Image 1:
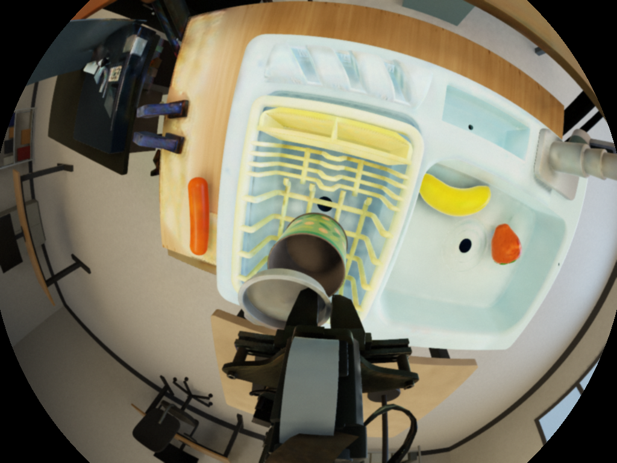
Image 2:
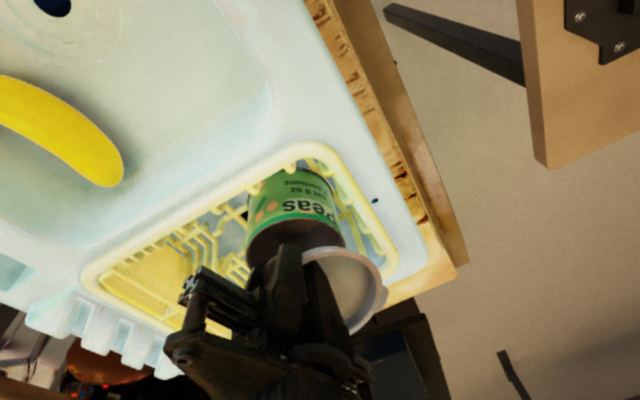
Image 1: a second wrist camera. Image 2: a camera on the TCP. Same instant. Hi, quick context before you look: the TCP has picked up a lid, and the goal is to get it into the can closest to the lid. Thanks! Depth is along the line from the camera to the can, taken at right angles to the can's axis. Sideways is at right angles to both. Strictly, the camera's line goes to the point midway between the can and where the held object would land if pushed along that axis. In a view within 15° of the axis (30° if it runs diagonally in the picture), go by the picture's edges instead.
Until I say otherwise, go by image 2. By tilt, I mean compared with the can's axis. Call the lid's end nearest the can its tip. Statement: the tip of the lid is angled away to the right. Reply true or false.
false

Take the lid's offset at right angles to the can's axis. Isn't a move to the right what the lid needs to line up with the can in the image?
No

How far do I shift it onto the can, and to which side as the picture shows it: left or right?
12 mm to the left

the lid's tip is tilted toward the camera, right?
no

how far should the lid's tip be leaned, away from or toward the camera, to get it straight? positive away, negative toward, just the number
-12°

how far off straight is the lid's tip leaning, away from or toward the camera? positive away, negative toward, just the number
+12°

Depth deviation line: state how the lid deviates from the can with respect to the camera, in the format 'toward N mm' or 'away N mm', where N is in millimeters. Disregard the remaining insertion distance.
away 2 mm

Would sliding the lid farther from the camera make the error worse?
Yes

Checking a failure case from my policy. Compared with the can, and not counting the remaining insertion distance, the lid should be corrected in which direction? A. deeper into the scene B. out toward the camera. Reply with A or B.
B
